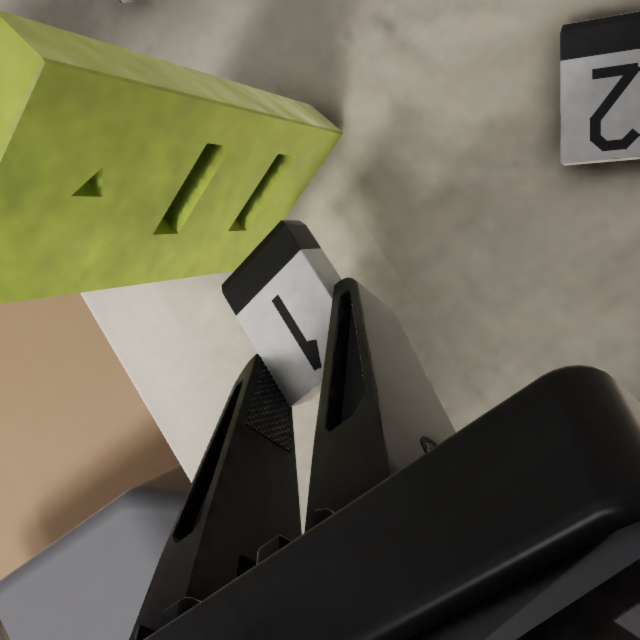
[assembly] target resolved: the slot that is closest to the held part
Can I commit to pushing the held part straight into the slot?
No. Tilt the held part's back end 13° toward the top of the picture, pivoting on its leading end. Roll it 6° clockwise, as seen from its back end. Shift the held part 3.0 mm to the far side. Then slide it straight in.
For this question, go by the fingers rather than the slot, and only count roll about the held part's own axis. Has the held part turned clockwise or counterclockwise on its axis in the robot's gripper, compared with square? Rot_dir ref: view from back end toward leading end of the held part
Counterclockwise
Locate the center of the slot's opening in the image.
(191, 191)
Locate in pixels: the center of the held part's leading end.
(259, 253)
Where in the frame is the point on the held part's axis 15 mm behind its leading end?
(290, 303)
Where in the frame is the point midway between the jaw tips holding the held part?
(310, 333)
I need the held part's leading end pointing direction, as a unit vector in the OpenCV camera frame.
[-0.52, -0.82, 0.26]
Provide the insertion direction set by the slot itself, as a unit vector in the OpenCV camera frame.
[-0.70, -0.68, 0.24]
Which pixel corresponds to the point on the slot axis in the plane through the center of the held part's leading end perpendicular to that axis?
(260, 257)
